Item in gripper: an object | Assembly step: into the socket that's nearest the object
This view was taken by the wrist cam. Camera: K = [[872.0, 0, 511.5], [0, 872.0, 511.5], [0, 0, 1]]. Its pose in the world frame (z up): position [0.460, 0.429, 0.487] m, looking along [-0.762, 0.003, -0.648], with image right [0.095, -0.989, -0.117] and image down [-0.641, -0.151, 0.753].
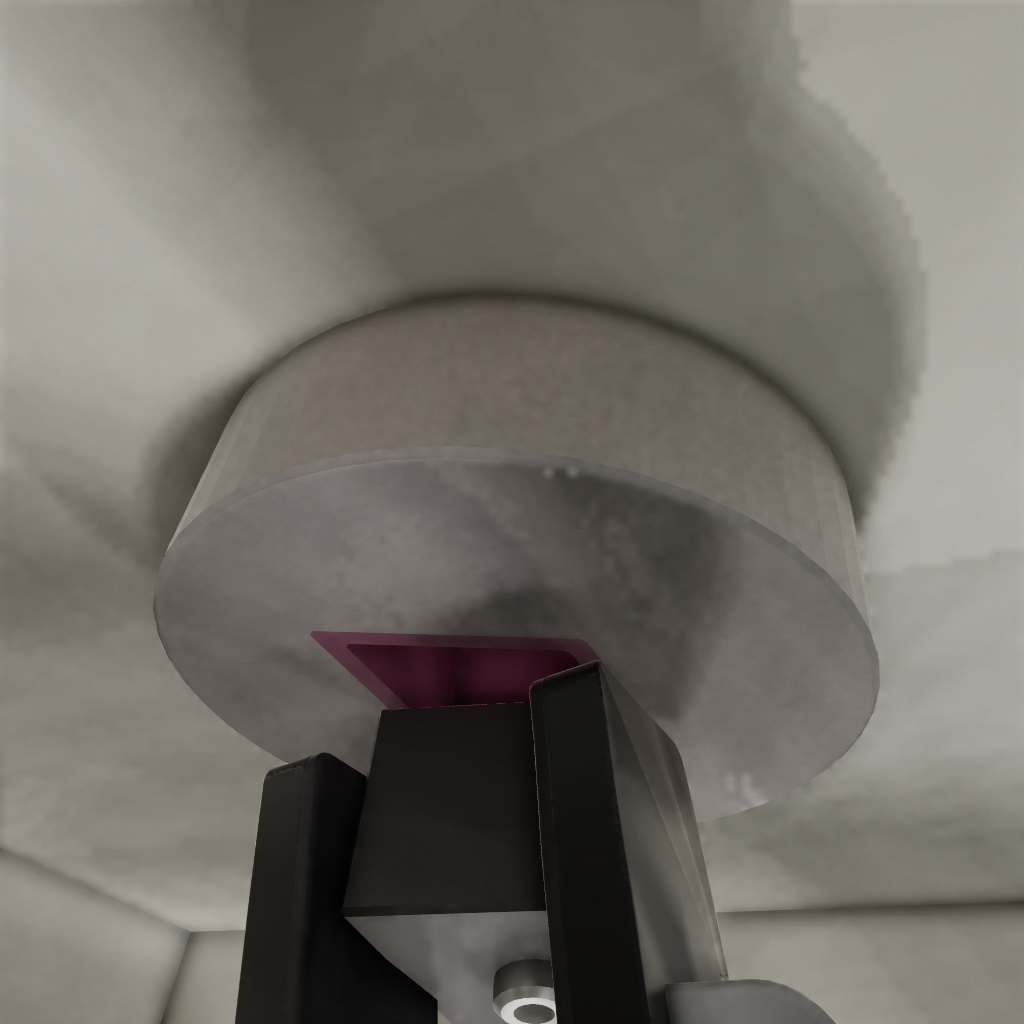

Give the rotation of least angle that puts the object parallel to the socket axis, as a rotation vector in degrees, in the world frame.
[-3, -14, 0]
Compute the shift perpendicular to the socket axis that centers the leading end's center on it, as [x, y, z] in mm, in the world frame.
[1.0, 4.5, 0.0]
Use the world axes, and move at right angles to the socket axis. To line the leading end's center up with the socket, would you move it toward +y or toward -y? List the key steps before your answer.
Move to the right ≈ -4.5 mm, along [0.05, -1.00, 0.00]
Move away from the viewer ≈ -1.2 mm, along [-1.00, -0.05, 0.00]
y: -4.5 × -1.0 + -1.2 × -0.05 = 4.6 mm
Answer: +y
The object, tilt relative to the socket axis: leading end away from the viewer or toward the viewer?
Away
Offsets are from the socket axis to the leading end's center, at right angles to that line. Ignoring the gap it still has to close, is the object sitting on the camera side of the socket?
No
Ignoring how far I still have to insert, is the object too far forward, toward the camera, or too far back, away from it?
It's too far back.
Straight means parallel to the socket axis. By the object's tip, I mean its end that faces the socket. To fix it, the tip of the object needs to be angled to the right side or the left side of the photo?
It needs to be angled to the right side.
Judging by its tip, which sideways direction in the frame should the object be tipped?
Right
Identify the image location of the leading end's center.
[534, 761]
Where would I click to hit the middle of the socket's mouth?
[505, 699]
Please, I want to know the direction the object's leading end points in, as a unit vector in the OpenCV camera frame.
[0.03, -0.58, 0.81]
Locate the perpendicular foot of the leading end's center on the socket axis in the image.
[497, 752]
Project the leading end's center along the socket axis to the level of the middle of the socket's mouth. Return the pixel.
[540, 708]
